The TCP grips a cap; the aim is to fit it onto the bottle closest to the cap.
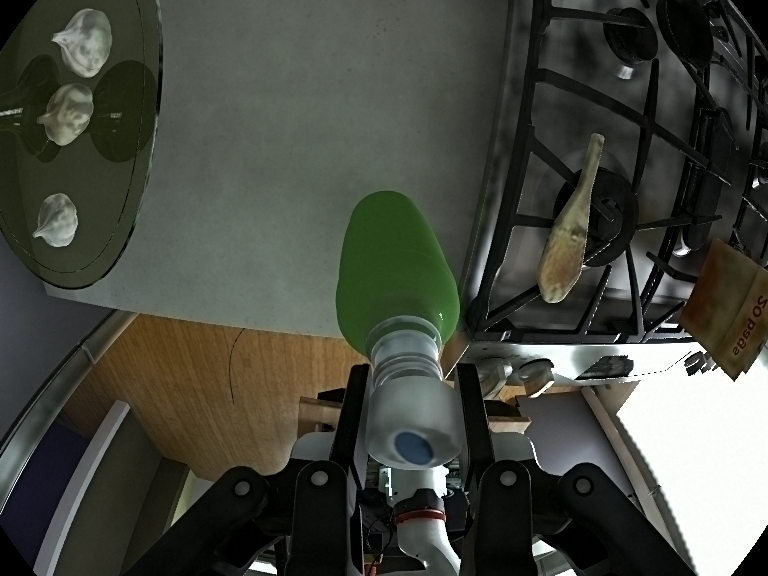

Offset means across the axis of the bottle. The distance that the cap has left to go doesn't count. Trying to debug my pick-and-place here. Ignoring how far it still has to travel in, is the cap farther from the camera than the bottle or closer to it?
Closer

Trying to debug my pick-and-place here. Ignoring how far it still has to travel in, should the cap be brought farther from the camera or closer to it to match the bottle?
Farther

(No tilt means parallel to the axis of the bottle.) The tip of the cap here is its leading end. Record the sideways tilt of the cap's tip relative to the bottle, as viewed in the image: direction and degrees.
Right, 6°

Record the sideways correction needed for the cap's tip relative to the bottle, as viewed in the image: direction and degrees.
Left, 6°

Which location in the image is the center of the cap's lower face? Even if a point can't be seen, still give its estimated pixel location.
(414, 406)

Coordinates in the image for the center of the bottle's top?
(409, 389)

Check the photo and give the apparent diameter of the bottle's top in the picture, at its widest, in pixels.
68

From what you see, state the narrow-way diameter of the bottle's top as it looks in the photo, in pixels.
44

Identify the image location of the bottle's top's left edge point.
(375, 393)

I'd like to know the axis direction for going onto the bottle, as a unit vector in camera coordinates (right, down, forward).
[-0.03, -0.49, 0.87]

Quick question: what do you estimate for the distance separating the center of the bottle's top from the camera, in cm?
12.1 cm

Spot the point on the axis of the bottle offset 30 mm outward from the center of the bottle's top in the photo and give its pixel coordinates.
(417, 457)

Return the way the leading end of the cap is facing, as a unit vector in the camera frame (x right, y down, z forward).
[0.07, -0.50, 0.87]

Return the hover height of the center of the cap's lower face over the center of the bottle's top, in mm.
14.8

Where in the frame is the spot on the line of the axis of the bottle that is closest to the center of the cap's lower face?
(412, 420)
